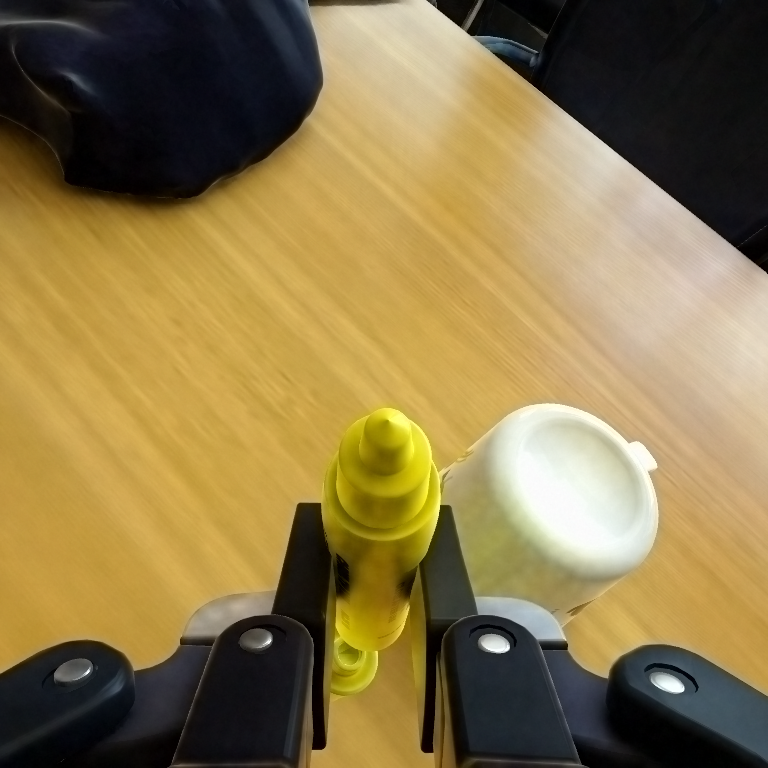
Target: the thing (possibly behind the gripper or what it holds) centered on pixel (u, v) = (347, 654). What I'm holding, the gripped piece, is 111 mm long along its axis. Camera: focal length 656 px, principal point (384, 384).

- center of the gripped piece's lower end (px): (369, 614)
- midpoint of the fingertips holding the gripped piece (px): (375, 552)
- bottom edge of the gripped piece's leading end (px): (369, 652)
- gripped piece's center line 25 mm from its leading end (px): (371, 592)
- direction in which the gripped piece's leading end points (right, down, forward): [-0.04, 0.50, 0.87]
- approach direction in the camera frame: [-0.29, 0.54, 0.79]
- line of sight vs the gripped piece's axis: 11 degrees
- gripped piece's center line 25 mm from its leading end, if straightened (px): (399, 584)
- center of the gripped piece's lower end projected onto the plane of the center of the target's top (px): (359, 624)

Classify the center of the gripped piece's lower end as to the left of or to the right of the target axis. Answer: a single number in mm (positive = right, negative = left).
2.9

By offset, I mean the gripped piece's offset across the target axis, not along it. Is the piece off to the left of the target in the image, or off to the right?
It's off to the right.

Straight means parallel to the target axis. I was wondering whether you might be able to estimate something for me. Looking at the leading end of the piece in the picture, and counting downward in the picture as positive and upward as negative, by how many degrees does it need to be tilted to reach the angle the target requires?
+5°

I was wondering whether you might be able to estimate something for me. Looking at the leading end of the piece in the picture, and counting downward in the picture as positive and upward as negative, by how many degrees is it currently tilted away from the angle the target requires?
-5°

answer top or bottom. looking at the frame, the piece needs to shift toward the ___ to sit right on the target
bottom

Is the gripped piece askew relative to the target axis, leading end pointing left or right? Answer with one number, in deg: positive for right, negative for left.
15

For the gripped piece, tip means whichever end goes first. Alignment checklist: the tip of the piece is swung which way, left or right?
right
